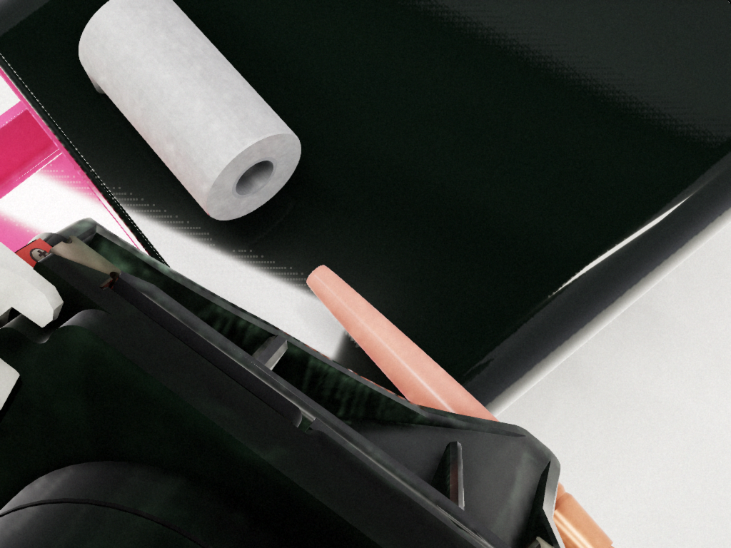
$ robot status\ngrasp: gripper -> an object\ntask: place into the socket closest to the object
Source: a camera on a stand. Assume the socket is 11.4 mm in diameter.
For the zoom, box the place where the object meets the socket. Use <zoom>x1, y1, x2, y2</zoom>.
<zoom>160, 150, 450, 440</zoom>
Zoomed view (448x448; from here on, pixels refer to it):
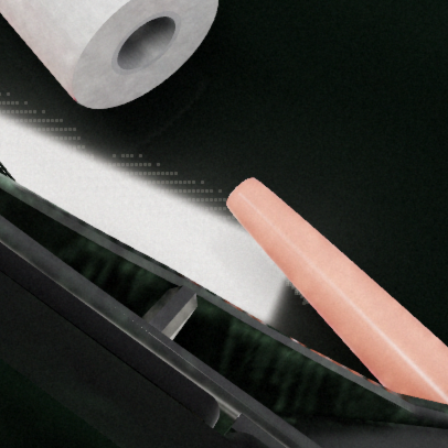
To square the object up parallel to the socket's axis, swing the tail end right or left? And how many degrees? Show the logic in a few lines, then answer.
Leading end at (236, 187)
30 mm back along its center line: (369, 322)
If it were straight, that would be at (358, 328)
The difference has a component of 12.3 px right
At about 6.67 px/mm, that's 12.3 / 6.67 = 1.8 mm
Its tail end leans asin(1.8 / 30) = 3° that way, so its leading end points left
Answer: left, 3°
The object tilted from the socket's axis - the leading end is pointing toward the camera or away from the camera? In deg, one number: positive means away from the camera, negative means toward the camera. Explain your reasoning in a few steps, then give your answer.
If it were straight, the object would be seen about 68° from end-on
It's seen about 72° from end-on
Its tail end leans 72 - 68 = 4° away from the camera, so its leading end points toward the camera
Answer: -4
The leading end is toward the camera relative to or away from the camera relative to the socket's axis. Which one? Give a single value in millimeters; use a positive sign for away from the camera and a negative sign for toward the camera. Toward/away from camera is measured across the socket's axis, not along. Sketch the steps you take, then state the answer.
Leading end at (236, 187), socket at (146, 43)
Gap along the axis ≈ 27.7 mm
Pushed straight in, it lands at (132, 67)
Its miss has a component of 8.7 px away from the camera
Scale that way ≈ 2.91 px/mm
Offset = 8.7 / 2.91 = 3.0 mm
Answer: 3.0
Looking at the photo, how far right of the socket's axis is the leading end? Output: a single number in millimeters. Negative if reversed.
-4.3
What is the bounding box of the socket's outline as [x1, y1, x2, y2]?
[117, 16, 175, 69]
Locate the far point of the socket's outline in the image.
(157, 55)
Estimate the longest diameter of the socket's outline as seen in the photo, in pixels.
72 px
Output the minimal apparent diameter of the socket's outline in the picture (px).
33 px
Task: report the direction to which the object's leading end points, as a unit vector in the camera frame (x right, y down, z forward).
[-0.68, -0.68, 0.28]
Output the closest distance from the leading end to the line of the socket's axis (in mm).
5.2 mm
